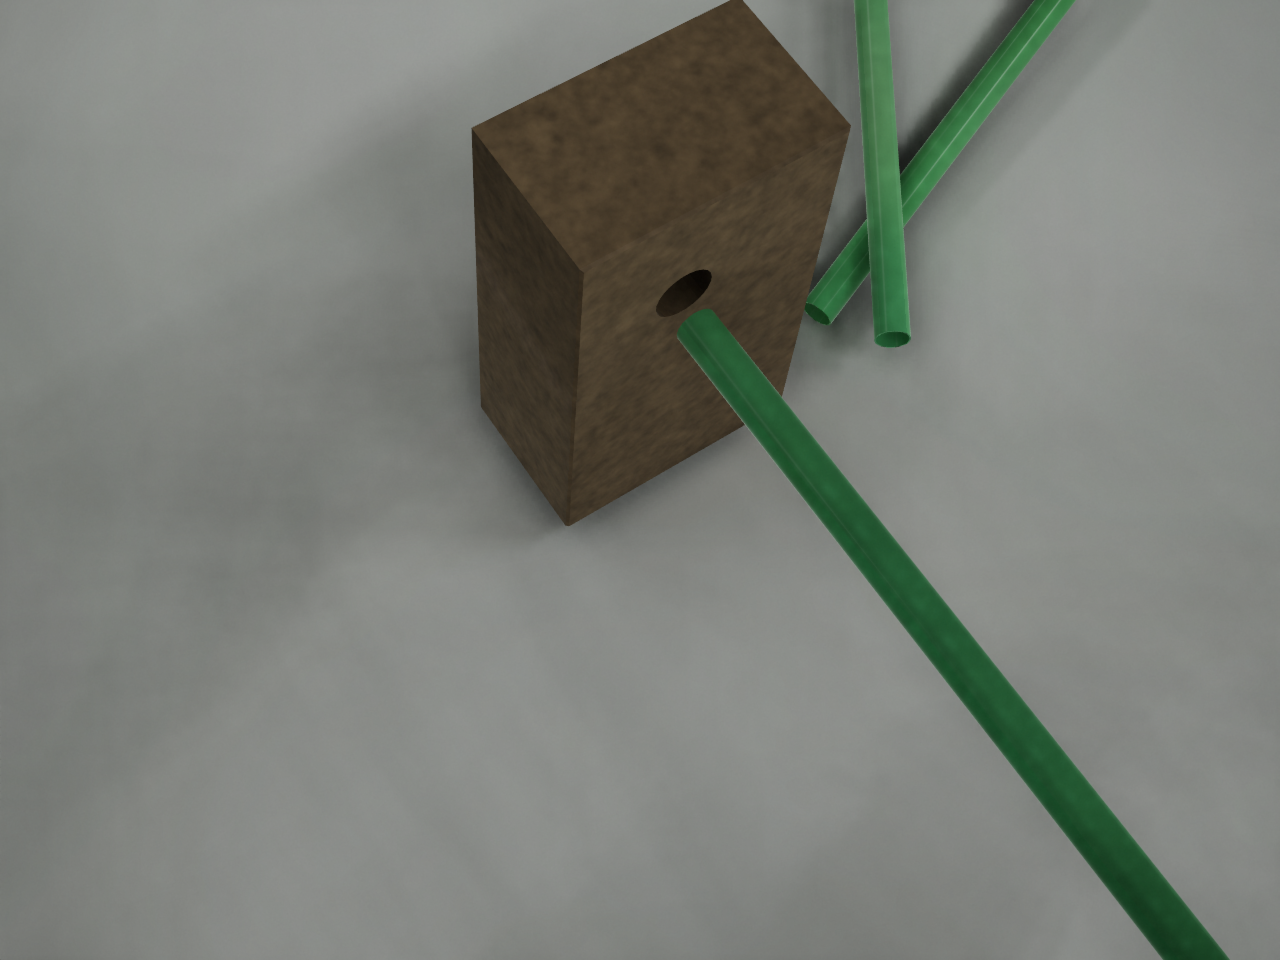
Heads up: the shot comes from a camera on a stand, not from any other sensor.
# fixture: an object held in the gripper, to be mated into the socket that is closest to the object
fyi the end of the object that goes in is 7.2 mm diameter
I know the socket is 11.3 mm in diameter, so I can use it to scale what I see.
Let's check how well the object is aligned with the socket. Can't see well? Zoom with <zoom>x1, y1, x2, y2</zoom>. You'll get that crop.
<zoom>580, 180, 900, 500</zoom>
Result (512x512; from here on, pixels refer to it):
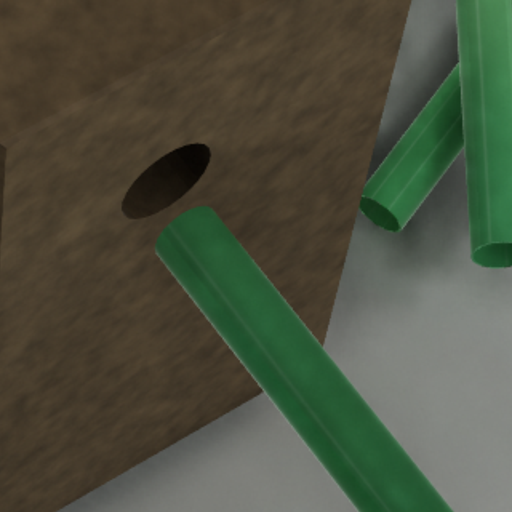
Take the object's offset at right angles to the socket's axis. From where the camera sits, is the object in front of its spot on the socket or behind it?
in front
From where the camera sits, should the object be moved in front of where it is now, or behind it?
behind
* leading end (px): (184, 231)
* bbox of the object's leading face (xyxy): [154, 205, 214, 257]
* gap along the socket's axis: 9 mm
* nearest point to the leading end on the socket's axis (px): (215, 244)
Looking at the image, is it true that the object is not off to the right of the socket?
Yes
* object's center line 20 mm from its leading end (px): (297, 374)
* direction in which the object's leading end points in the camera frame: [-0.55, -0.74, 0.40]
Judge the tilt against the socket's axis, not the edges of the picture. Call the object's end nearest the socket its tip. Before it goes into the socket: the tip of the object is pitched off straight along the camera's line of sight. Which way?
Away from the lens
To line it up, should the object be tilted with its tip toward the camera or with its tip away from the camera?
Tilt it 3° with its tip toward the camera.
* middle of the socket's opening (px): (166, 181)
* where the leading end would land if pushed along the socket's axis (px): (134, 167)
